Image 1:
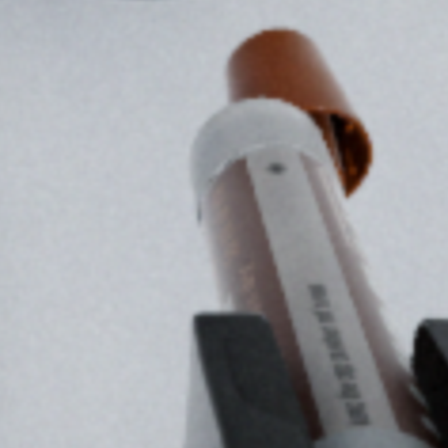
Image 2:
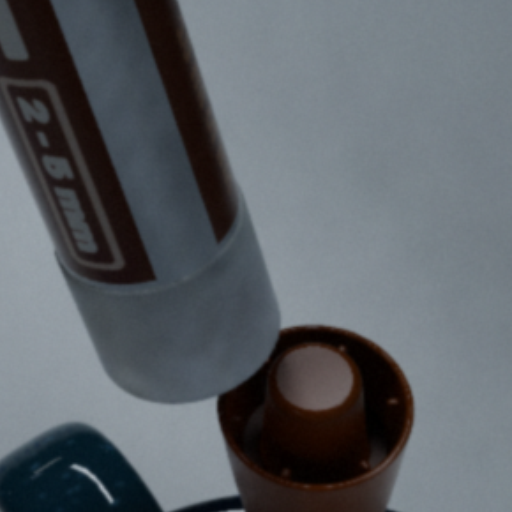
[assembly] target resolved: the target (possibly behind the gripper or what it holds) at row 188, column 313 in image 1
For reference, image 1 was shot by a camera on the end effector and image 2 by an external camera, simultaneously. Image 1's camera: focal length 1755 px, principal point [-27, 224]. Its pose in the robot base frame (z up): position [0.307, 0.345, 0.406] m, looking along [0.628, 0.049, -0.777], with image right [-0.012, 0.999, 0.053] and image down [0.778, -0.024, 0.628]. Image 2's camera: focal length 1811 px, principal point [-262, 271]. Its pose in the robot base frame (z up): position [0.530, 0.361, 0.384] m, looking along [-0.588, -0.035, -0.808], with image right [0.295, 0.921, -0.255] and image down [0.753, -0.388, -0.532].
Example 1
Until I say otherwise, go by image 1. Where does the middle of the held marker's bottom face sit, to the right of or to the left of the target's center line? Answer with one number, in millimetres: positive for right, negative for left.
-6.0
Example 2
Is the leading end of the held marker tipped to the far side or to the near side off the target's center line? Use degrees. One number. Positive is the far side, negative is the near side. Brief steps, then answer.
If it were straight, the held marker would be seen about 39° from end-on
It's seen about 23° from end-on
Its back end leans 39 - 23 = 16° to the near side, so its leading end points to the far side
Answer: 16
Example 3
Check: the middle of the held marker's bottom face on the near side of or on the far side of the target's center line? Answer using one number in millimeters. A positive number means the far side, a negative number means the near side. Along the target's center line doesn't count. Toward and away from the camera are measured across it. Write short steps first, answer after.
Image 1: leading end at [256, 161], target at [313, 188]
Image 2: leading end at [188, 334], target at [314, 378]
Let g be the gap along the axis, d the offset away from image 1's camera, and s the offset to the right in image 1
s ≈ -6.0 mm
In image 1 it looks -5.6 mm out along the axis: 0.64 g + 0.76 d + 0.01 s = -5.6
In image 2 it looks 4.0 mm out along the axis: 0.48 g - 0.58 d + 0.65 s = 4.0
Solving: g = 3.8 mm, d = -10.5 mm
Answer: -10.5
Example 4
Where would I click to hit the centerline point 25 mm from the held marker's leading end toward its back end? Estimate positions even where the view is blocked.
[281, 243]
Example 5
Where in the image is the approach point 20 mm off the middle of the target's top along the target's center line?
[345, 286]
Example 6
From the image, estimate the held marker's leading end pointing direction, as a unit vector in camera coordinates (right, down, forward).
[0.03, -0.41, 0.91]
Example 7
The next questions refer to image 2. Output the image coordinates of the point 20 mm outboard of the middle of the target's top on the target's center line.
[315, 268]
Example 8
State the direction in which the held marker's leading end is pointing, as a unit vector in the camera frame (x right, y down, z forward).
[0.40, 0.67, 0.63]
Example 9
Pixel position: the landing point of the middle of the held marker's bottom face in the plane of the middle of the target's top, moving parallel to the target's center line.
[190, 353]
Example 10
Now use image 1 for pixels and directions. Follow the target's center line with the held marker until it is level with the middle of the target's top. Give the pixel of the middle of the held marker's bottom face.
[251, 144]
